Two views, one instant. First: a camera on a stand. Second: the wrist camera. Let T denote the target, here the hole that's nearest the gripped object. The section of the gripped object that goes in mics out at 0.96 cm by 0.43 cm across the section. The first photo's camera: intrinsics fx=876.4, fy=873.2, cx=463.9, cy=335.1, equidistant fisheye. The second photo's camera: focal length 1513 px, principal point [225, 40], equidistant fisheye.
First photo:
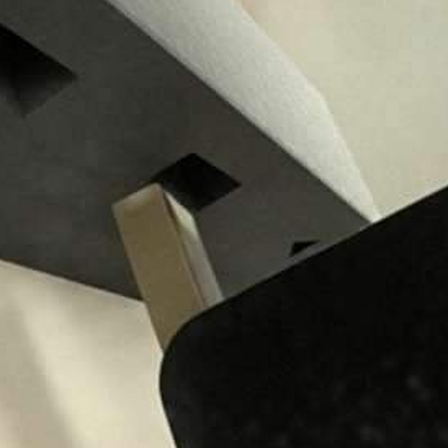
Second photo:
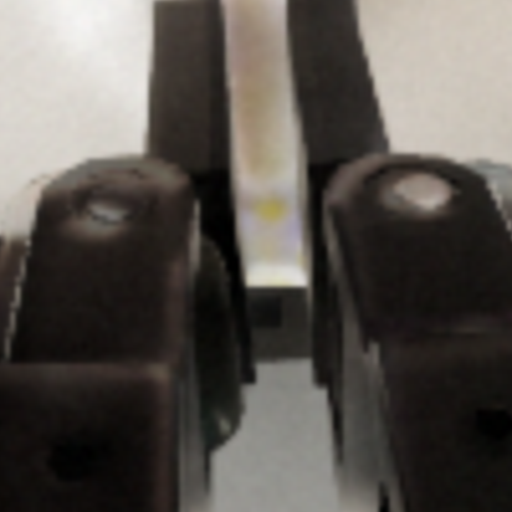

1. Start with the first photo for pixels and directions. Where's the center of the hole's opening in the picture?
[195, 183]
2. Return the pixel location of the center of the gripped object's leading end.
[152, 207]
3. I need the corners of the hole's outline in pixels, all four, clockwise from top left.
[142, 183], [192, 151], [243, 184], [197, 212]
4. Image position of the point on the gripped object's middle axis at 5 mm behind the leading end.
[171, 258]
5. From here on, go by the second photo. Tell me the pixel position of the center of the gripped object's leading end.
[286, 277]
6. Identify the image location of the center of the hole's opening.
[233, 314]
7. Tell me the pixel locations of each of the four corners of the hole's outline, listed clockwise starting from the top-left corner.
[185, 302], [281, 297], [282, 327], [183, 332]
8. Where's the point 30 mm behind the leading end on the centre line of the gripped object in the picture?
[267, 30]
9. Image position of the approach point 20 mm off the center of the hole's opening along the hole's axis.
[217, 160]
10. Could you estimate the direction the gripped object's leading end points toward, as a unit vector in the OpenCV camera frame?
[0.08, 0.89, 0.45]
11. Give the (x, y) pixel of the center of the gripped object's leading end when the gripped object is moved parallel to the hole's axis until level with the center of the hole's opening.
[288, 299]
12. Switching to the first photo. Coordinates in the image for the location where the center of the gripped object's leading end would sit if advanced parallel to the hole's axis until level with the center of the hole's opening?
[142, 178]
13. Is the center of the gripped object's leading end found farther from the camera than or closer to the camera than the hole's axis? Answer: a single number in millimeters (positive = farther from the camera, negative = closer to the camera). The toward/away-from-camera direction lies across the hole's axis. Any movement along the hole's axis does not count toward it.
-5
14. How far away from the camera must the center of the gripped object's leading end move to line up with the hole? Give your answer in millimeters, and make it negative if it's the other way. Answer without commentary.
5
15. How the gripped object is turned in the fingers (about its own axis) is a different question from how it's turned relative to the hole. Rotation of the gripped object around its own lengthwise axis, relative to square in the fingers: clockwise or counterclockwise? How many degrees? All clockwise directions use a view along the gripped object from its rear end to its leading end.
Clockwise, 12°
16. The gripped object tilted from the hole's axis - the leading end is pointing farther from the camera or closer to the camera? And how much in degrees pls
Closer, 1°
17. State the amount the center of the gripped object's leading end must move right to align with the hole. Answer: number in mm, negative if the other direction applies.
4
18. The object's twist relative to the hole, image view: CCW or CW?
CW
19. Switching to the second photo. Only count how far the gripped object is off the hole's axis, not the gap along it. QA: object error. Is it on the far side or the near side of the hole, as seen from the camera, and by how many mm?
Far side, 2 mm
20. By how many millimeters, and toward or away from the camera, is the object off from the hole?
2 mm away from the camera.
